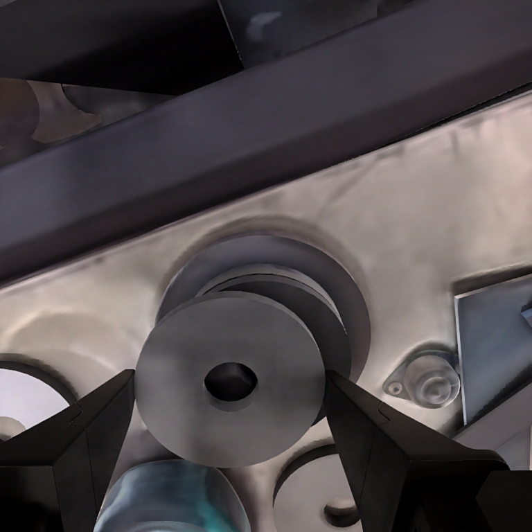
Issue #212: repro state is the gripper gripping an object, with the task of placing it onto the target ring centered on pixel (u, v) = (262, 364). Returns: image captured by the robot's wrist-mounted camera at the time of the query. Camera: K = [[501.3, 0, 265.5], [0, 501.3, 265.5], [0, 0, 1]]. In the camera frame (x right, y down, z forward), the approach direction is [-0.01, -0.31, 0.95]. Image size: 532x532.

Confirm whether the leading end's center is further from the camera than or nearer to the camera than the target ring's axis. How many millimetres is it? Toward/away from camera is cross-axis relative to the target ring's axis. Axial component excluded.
2 mm further

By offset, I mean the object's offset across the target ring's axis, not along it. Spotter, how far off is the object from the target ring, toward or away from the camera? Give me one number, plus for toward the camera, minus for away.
-2 mm

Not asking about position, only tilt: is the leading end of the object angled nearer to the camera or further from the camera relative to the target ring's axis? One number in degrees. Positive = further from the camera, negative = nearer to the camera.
+1

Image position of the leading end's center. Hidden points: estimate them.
(230, 377)

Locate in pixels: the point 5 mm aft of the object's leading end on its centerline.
(231, 384)

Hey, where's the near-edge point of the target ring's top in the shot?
(266, 280)

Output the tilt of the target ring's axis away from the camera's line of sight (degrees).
29

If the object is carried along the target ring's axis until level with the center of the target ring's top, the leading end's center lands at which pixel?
(231, 369)

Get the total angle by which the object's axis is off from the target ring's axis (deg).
4
